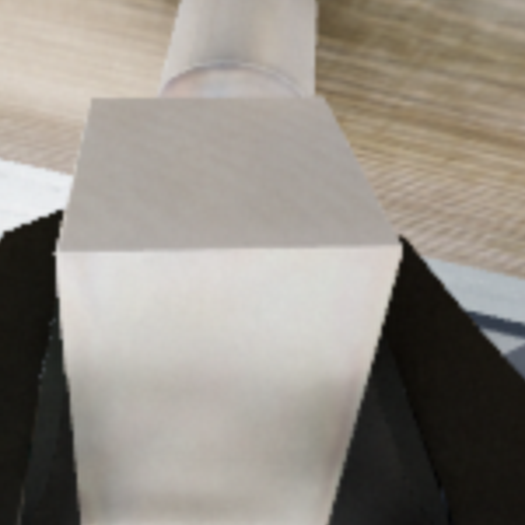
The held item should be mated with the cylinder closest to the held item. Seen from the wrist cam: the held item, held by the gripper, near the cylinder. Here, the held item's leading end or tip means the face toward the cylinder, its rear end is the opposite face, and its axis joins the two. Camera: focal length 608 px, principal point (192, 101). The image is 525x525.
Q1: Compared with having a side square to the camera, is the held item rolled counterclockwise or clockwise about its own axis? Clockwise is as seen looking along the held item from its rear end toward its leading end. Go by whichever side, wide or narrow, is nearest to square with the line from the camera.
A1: Clockwise
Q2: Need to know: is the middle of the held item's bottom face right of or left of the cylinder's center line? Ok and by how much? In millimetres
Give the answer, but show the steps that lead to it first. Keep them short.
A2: Leading end at (196, 274), cylinder at (232, 118)
Gap along the axis ≈ 30.8 mm
Pushed straight on, it lands at (222, 115)
Its miss has a component of 10.8 px left
Scale that way ≈ 5.49 px/mm
Offset = 10.8 / 5.49 = 2.0 mm
Answer: Left, 2.0 mm
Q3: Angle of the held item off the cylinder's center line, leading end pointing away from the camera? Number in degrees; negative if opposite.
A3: 22
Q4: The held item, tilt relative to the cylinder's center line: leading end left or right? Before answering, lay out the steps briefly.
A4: Leading end at (196, 274)
20 mm back along its center line: (205, 394)
If it were straight, that would be at (174, 419)
The difference has a component of 27.0 px right
At about 7.99 px/mm, that's 27.0 / 7.99 = 3.4 mm
Its rear end leans asin(3.4 / 20) = 10° that way, so its leading end points left
Answer: Left
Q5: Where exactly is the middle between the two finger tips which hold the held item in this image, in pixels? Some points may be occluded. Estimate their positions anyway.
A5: (199, 280)
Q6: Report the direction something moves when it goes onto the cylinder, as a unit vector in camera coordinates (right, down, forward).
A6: [0.15, -0.76, 0.63]
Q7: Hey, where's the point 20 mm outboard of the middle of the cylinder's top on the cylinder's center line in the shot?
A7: (218, 214)
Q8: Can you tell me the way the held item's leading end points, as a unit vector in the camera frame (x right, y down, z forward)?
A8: [-0.05, -0.48, 0.88]
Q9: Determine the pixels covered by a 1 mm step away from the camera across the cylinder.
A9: 3.4
